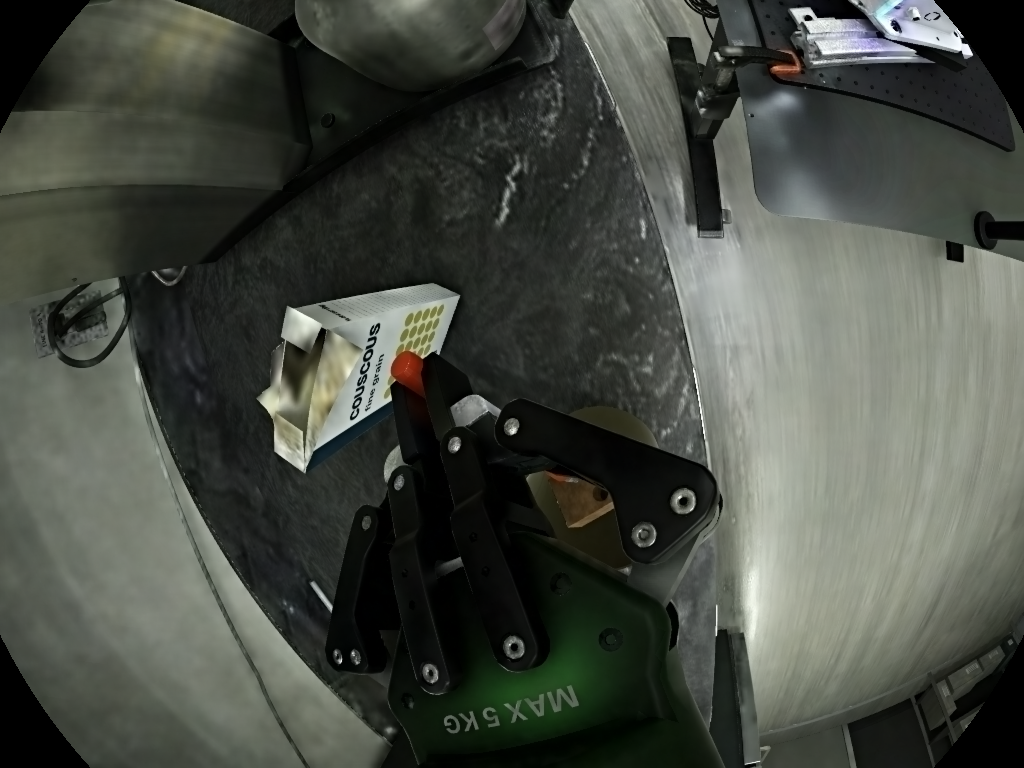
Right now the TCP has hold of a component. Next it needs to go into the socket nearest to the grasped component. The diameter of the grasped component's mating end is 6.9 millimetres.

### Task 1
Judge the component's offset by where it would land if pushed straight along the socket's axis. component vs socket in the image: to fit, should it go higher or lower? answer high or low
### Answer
low

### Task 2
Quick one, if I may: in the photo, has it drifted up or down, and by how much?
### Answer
Up, 5.3 mm

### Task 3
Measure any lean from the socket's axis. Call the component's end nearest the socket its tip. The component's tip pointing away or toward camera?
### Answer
away

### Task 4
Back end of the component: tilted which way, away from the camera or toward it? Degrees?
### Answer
Toward the camera, 2°

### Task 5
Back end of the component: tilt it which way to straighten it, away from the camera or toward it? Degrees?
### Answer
Away from the camera, 2°

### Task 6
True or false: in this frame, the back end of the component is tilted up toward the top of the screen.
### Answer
True

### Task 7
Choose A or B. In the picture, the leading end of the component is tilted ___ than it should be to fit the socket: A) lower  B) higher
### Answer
A

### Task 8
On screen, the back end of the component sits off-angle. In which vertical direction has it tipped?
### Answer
Up

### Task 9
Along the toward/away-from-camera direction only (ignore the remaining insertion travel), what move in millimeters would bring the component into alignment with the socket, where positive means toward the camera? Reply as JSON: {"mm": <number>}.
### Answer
{"mm": 2.2}

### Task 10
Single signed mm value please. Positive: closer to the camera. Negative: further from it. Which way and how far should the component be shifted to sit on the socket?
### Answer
2.2

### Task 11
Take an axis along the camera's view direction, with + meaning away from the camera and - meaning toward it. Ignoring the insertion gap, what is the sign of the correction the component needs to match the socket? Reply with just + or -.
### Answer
-
